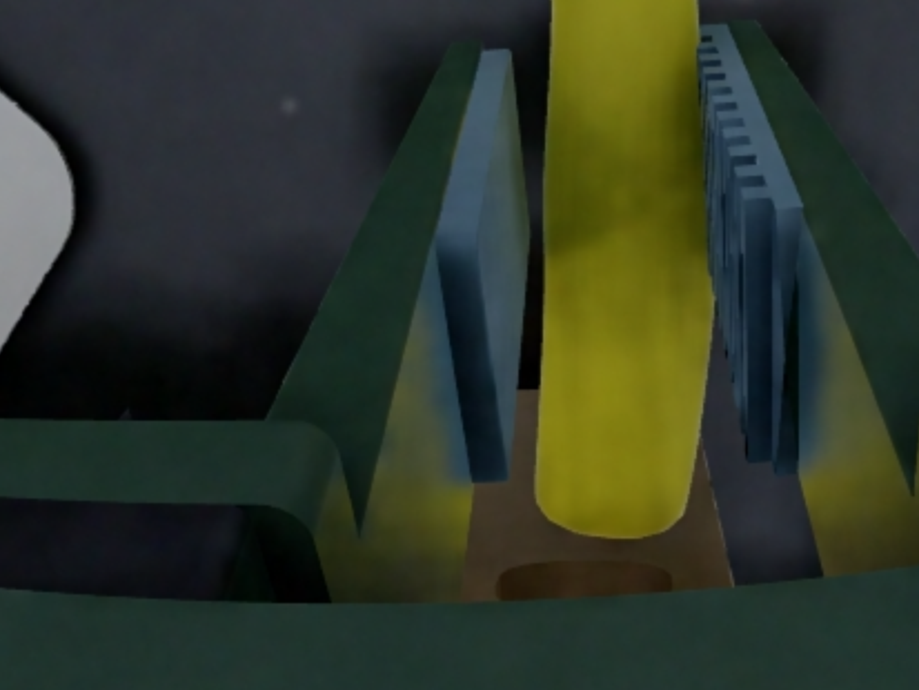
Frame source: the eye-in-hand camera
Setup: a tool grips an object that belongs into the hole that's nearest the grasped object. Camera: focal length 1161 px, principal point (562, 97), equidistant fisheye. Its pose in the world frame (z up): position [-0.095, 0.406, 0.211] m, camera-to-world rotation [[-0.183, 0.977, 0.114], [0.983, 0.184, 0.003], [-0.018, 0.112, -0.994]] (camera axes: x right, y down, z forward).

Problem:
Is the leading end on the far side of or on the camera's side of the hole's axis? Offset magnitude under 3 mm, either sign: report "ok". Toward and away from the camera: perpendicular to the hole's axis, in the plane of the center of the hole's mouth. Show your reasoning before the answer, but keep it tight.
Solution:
Leading end at (617, 528), hole at (584, 586)
Gap along the axis ≈ 8.5 mm
Pushed straight in, it lands at (617, 584)
Its miss has a component of 1.8 px away from the camera
Scale that way ≈ 3.76 px/mm
Offset = 1.8 / 3.76 = 0.5 mm
So: ok
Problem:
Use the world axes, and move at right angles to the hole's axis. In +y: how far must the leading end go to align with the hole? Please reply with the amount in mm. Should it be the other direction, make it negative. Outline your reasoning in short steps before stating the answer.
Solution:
Move right ≈ -4.3 mm, along [-0.21, 0.98, 0.00]
Move away from the camera ≈ -0.5 mm, along [0.00, 0.00, -1.00]
y: -4.3 × 0.98 + -0.5 × 0.0 = -4.2 mm
So: -4.2
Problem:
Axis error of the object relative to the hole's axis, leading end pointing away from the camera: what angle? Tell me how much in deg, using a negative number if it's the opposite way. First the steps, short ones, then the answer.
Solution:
If it were straight, the object would be seen about 62° from end-on
It's seen about 49° from end-on
Its rear end leans 62 - 49 = 13° towards the camera, so its leading end points away from the camera
So: +13
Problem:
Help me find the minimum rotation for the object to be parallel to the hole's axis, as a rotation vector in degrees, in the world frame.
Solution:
[3, -13, 1]
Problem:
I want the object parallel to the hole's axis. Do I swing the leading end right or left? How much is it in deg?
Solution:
1 degree right
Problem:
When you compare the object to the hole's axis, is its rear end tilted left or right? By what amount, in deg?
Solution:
1 degree right
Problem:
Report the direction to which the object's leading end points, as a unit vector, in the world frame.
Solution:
[0.95, 0.19, -0.23]
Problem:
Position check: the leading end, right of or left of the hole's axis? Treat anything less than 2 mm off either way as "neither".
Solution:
right
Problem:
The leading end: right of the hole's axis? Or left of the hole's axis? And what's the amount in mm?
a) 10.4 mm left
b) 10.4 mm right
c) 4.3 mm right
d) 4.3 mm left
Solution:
c
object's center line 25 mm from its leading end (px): (619, 369)
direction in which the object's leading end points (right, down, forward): [0.01, 0.94, 0.34]
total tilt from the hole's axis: 14 degrees
